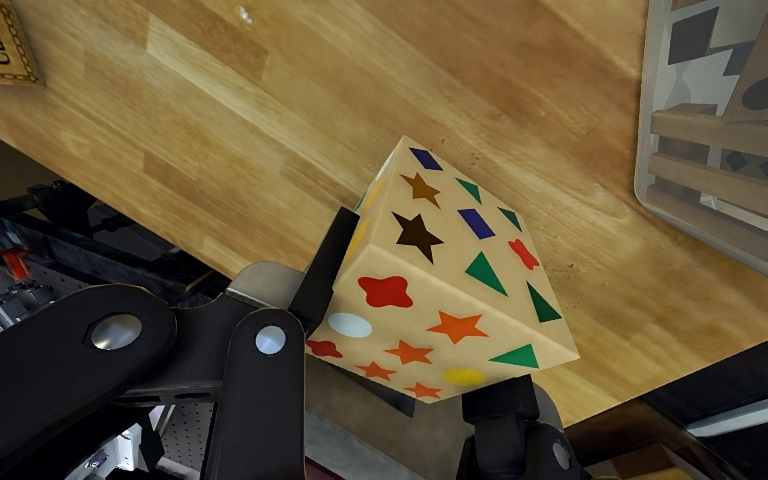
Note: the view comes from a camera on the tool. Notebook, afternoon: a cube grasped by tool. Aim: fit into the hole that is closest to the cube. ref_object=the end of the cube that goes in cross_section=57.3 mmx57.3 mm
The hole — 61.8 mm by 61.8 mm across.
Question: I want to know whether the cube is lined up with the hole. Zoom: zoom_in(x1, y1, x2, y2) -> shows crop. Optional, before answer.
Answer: zoom_in(70, 10, 540, 480)
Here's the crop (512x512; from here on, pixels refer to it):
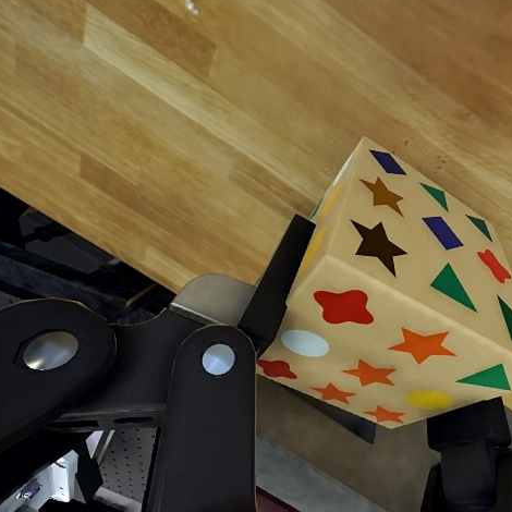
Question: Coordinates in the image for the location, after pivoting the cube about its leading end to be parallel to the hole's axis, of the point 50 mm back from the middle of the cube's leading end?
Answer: (426, 235)
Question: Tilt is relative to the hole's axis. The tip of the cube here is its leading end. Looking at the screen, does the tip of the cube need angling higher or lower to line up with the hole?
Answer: Lower
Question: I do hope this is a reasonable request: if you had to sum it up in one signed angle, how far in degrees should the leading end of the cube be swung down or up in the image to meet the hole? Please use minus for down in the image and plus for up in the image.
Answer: -2.7°
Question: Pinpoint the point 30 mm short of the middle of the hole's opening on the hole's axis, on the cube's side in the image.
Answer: (368, 302)
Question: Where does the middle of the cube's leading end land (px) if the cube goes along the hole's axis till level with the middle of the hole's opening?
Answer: (309, 349)
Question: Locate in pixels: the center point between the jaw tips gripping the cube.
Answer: (378, 277)
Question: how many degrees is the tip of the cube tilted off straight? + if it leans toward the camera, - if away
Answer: -11.7°
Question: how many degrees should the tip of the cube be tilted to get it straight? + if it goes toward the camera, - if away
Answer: +11.7°
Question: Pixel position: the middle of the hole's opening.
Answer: (327, 341)
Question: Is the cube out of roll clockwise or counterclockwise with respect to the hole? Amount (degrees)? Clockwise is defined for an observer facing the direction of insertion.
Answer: counterclockwise, 9.3°
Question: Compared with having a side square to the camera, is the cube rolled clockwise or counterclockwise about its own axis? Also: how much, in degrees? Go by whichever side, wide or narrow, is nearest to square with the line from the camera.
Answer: counterclockwise, 30.9°
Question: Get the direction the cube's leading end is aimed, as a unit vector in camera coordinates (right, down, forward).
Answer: [-0.50, 0.59, 0.63]
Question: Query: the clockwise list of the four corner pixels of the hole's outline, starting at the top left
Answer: (295, 268), (384, 332), (374, 447), (235, 356)
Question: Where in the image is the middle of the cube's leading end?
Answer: (335, 325)
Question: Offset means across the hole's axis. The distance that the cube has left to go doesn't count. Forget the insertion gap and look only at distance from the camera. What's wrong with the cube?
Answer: Too close to the camera.
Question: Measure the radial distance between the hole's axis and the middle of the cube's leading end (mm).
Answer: 12 mm
